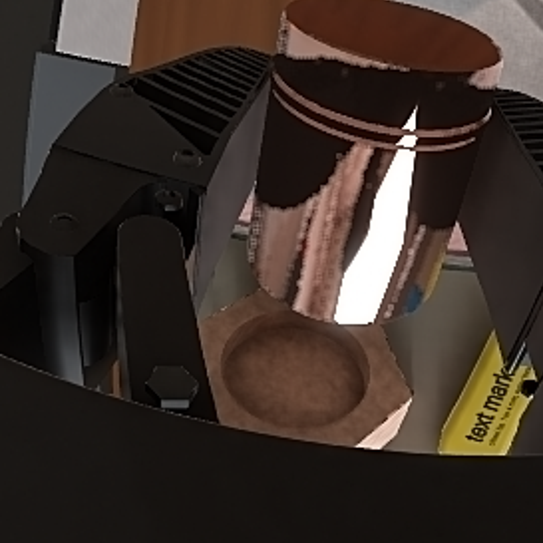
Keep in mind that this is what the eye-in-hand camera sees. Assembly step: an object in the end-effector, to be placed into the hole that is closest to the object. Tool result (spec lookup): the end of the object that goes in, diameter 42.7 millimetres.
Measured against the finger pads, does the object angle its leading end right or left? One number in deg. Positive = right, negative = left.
-1
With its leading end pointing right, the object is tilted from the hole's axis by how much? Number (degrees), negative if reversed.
-2
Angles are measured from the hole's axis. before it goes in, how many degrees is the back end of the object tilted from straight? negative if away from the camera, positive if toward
-8°
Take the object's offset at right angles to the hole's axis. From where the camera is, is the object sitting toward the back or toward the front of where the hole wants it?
front
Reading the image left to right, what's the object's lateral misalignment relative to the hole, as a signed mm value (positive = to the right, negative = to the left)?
+7.0 mm
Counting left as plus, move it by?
7.0 mm
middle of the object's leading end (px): [341, 262]
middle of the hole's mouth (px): [295, 366]
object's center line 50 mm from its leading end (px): [387, 60]
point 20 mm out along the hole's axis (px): [301, 330]
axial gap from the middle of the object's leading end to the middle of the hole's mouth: 64.7 mm
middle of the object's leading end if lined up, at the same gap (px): [317, 224]
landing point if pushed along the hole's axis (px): [313, 399]
